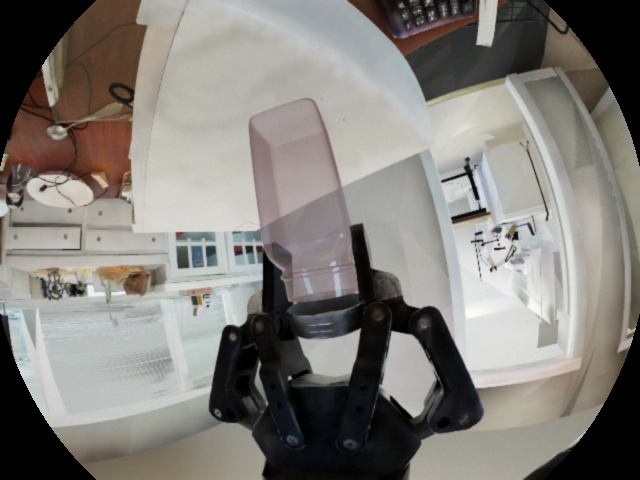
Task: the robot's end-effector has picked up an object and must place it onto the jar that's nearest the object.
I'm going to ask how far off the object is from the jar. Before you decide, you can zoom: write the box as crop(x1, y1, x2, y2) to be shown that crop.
crop(230, 240, 390, 400)
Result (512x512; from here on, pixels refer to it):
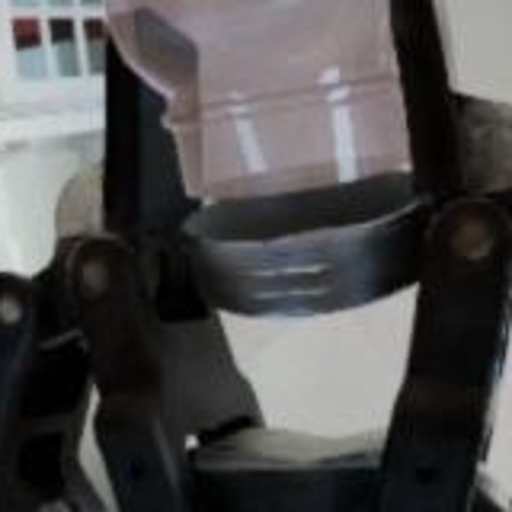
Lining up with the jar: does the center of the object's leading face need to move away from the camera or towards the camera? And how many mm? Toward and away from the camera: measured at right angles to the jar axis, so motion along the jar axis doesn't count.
Hard to tell from this view: probably between 8.0 mm towards and 11.0 mm away. I'd look again from closer, or from another side.
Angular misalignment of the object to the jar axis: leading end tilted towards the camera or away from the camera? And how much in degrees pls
towards, 5°
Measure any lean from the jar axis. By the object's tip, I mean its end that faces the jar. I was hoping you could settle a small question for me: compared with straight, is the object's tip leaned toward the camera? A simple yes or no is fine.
Yes
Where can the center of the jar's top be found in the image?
(300, 176)
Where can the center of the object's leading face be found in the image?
(306, 202)
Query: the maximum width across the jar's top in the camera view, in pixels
230 px
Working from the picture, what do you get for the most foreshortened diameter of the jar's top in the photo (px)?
26 px
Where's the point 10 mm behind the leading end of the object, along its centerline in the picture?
(316, 258)
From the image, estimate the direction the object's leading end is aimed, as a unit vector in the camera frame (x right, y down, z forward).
[-0.17, -0.98, 0.05]
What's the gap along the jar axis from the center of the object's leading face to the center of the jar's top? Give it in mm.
4.6 mm
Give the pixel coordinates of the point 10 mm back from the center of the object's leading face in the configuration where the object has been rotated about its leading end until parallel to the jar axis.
(315, 260)
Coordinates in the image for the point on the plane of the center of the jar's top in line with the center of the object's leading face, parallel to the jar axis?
(301, 174)
